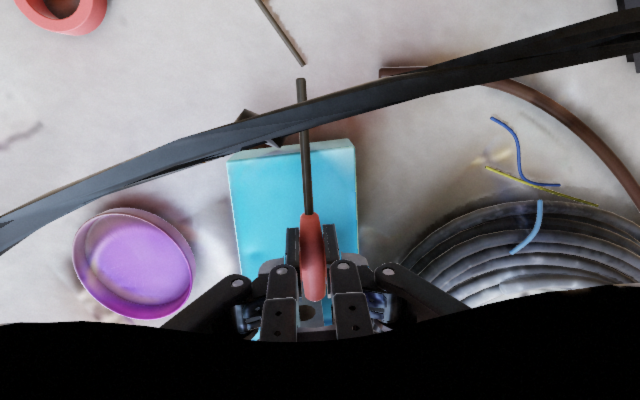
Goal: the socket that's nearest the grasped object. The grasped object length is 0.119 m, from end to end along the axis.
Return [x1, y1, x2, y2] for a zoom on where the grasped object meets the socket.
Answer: [240, 180, 400, 340]
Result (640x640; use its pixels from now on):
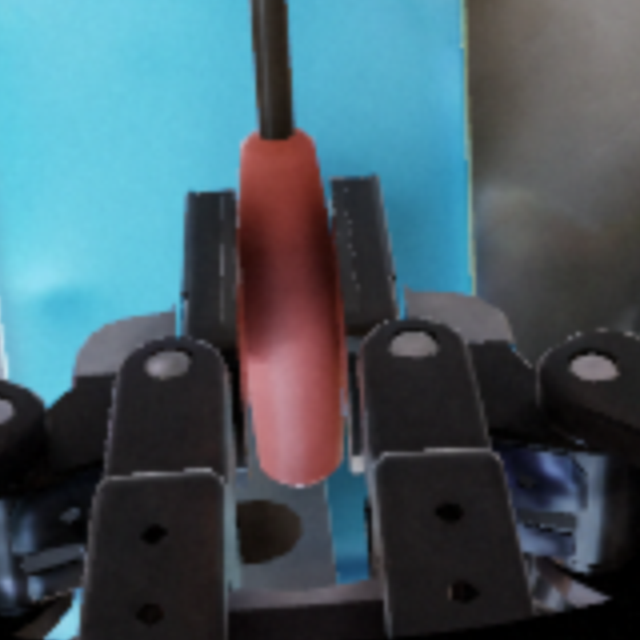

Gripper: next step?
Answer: Move the grasped object 8 mm left and 3 mm away from the camera. Then slide it straight in.

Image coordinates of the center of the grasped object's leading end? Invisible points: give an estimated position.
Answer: (301, 469)

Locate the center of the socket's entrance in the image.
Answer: (251, 531)

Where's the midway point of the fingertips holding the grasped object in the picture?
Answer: (286, 245)

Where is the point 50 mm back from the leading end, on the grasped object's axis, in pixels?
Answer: (279, 142)

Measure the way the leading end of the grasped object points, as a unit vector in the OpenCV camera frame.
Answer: [0.06, 0.95, 0.31]

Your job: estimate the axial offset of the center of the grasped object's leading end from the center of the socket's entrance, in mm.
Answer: 12 mm

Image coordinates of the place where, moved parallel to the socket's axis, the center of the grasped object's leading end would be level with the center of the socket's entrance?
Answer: (306, 539)
